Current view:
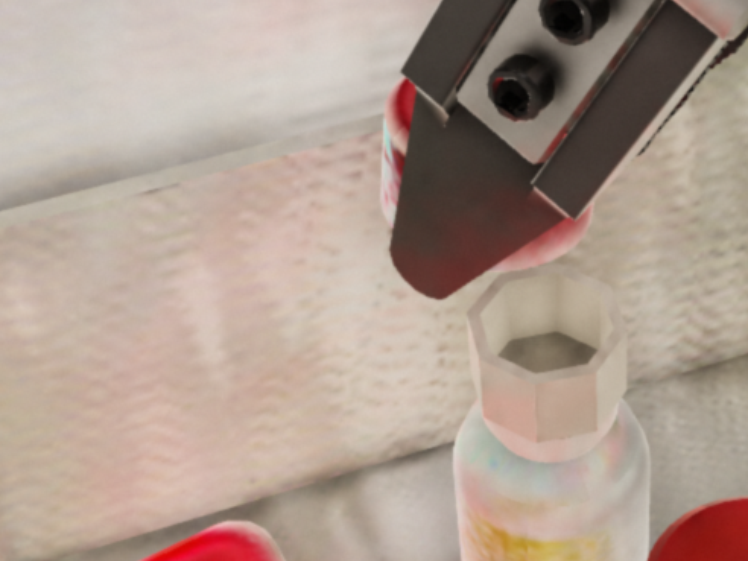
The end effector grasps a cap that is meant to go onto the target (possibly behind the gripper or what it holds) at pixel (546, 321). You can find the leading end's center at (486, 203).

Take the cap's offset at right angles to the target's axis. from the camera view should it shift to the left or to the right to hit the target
to the right

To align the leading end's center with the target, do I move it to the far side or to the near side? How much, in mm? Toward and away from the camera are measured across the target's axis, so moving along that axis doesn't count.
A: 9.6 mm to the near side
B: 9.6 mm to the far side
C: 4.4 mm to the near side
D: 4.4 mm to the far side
C

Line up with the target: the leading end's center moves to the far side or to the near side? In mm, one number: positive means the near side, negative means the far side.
4.4

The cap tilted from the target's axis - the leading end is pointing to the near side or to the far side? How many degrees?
4.5° to the near side

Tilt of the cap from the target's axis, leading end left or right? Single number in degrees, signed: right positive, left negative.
-6.9
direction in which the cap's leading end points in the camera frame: [-0.06, 0.83, 0.55]

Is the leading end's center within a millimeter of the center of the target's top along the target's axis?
no
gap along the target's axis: 14.1 mm
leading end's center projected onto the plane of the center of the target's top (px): (491, 294)
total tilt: 8.3°
